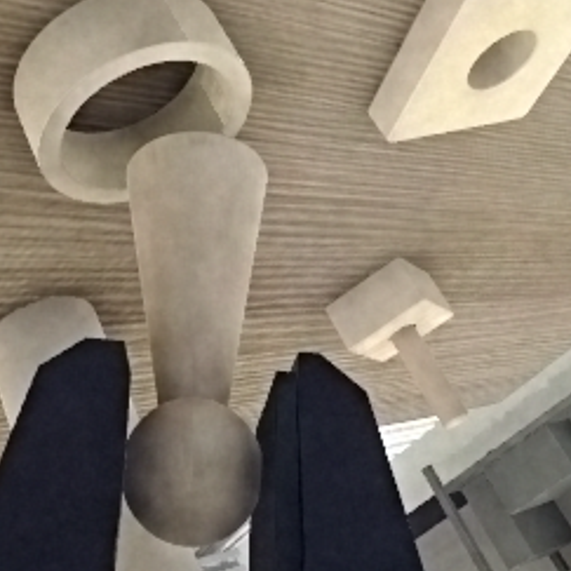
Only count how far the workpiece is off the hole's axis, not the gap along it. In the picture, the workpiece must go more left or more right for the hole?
More left
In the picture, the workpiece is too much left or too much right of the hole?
Too much right
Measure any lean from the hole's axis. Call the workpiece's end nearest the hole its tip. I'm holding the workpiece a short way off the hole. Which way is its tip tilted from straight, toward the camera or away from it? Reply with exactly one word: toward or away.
away
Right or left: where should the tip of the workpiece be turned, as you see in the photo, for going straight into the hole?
left
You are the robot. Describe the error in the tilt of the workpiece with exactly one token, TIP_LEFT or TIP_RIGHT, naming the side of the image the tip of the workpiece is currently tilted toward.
TIP_RIGHT
